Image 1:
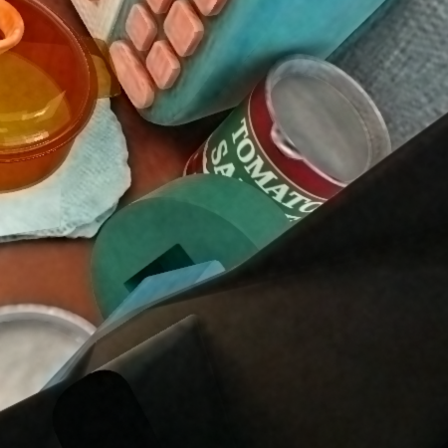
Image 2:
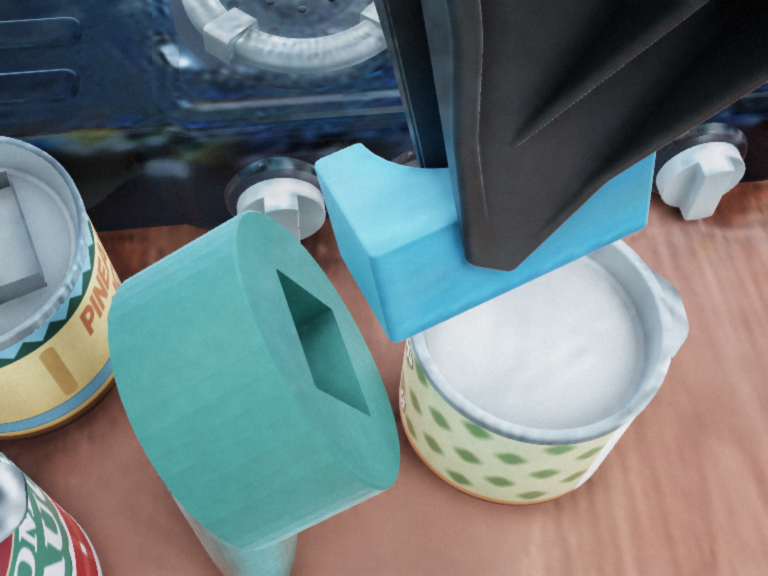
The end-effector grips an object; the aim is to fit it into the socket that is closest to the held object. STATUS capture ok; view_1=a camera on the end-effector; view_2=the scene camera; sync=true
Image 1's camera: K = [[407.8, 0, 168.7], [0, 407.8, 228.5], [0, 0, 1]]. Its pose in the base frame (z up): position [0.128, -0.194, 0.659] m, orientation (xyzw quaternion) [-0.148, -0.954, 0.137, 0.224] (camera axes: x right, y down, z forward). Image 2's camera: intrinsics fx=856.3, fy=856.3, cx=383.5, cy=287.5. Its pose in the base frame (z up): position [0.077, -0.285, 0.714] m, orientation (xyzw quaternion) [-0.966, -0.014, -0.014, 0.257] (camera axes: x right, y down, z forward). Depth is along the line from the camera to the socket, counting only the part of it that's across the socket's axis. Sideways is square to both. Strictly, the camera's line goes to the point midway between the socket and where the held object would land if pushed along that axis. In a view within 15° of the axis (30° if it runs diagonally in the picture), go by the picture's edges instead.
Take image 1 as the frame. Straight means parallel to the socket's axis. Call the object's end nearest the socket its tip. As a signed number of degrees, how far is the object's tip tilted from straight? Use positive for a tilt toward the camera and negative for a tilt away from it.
+20°

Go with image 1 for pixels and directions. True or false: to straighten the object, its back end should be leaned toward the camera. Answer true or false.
true

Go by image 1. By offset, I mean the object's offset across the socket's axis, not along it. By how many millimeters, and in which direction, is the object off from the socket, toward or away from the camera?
21.5 mm toward the camera

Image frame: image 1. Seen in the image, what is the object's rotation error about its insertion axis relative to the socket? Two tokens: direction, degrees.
clockwise 10

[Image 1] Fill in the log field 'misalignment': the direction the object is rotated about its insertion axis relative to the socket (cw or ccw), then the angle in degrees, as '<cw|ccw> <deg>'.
cw 10
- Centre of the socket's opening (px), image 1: (177, 301)
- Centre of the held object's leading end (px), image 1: (212, 310)
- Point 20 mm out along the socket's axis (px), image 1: (148, 334)
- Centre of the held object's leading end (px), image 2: (352, 255)
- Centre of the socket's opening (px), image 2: (324, 344)
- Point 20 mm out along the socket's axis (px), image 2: (399, 304)
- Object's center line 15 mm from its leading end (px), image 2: (417, 225)
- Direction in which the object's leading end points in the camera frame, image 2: [-0.90, 0.41, -0.15]
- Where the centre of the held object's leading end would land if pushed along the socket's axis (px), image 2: (271, 299)
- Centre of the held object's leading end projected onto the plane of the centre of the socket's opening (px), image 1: (235, 277)
